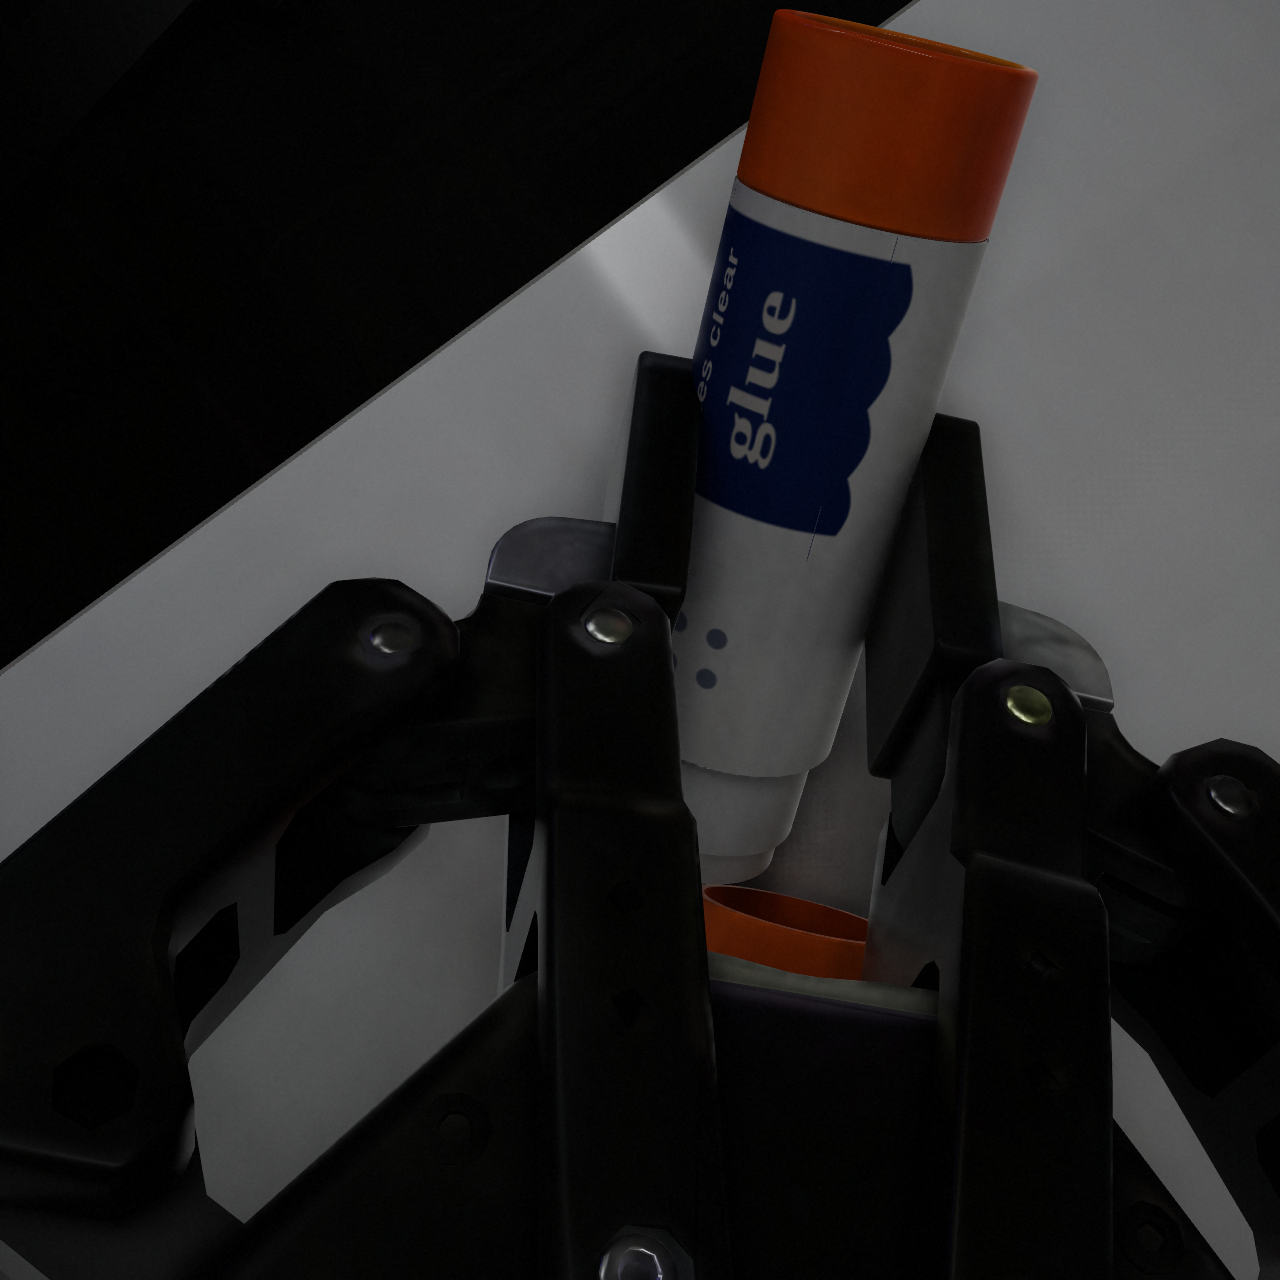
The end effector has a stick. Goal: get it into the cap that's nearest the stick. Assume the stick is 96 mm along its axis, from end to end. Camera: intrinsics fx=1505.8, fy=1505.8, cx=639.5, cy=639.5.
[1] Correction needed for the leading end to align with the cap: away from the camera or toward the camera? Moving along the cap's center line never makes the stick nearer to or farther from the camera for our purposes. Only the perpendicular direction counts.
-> Away

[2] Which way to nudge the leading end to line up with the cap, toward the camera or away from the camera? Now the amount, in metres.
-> 0.0023 m away

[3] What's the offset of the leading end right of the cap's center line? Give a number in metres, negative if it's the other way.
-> -0.0153

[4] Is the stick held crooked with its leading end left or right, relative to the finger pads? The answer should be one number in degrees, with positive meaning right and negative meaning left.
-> 0.1

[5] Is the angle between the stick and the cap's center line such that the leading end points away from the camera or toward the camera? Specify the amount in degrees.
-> 25.1 degrees away

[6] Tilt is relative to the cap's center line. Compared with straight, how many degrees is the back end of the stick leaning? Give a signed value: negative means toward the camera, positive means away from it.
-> -25.1°
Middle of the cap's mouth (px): [797, 913]
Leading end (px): [691, 833]
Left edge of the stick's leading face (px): [611, 810]
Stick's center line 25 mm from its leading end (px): [738, 660]
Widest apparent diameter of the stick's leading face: 167 px
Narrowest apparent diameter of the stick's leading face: 89 px
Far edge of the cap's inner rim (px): [797, 898]
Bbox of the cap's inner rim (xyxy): [704, 886, 892, 942]
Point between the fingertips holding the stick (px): [787, 446]
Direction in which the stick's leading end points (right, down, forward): [-0.21, 0.88, 0.43]
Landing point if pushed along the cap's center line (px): [679, 886]
